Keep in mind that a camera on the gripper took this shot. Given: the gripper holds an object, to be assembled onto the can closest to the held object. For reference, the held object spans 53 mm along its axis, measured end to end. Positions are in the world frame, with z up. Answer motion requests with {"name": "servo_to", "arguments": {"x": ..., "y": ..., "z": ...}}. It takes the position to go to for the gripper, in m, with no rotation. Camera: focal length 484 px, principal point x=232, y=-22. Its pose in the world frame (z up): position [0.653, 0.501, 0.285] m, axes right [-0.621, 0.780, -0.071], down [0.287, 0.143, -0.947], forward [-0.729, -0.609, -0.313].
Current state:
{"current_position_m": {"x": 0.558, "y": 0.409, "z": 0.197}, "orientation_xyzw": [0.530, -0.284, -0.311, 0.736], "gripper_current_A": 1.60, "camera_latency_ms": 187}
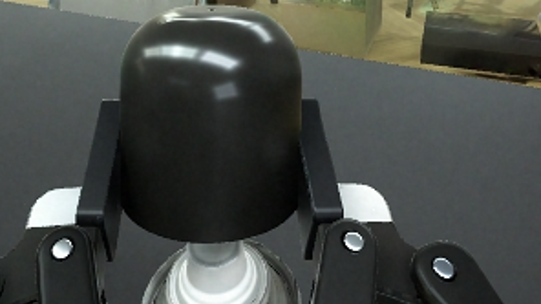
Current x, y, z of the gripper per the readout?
{"x": 0.558, "y": 0.409, "z": 0.197}
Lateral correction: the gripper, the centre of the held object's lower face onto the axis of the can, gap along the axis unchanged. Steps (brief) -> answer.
Now at {"x": 0.558, "y": 0.409, "z": 0.197}
Move by {"x": 0.004, "y": 0.003, "z": 0.000}
x: 0.558 + 0.004 = 0.562
y: 0.409 + 0.003 = 0.412
z: 0.197 + 0.000 = 0.197
Answer: {"name": "servo_to", "arguments": {"x": 0.562, "y": 0.412, "z": 0.197}}
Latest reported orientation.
[0.530, -0.284, -0.311, 0.736]
